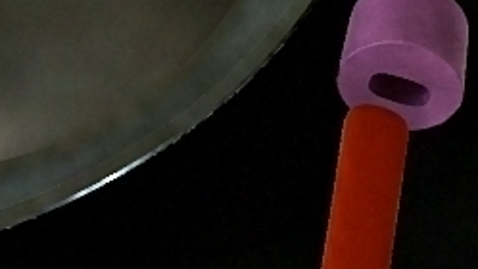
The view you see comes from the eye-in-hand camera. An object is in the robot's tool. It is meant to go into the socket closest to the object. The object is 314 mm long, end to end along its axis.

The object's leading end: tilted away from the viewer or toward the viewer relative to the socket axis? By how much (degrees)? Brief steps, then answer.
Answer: Leading end at [379, 110]
30 mm back along its center line: [363, 211]
If it were straight, that would be at [361, 209]
The difference has a component of 0.9 px away from the viewer
At about 2.25 px/mm, that's 0.9 / 2.25 = 0.4 mm
Its back end leans asin(0.4 / 30) = 1° that way, so its leading end points toward the viewer
Answer: 1° toward

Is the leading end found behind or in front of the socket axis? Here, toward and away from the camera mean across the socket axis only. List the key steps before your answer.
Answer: Leading end at [379, 110], socket at [399, 90]
Gap along the axis ≈ 14.3 mm
Pushed straight in, it lands at [386, 70]
Its miss has a component of 17.6 px toward the viewer
Scale that way ≈ 2.55 px/mm
Offset = 17.6 / 2.55 = 6.9 mm
Answer: in front

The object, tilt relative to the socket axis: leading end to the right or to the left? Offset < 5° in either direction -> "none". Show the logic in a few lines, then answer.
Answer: Leading end at [379, 110]
30 mm back along its center line: [363, 211]
If it were straight, that would be at [361, 209]
The difference has a component of 2.3 px to the right
At about 4.34 px/mm, that's 2.3 / 4.34 = 0.5 mm
Its back end leans asin(0.5 / 30) = 1° that way, so its leading end points to the left
Answer: none

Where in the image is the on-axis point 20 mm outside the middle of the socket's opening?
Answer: [390, 147]

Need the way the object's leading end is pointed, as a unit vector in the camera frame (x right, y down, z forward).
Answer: [0.10, -0.85, 0.52]
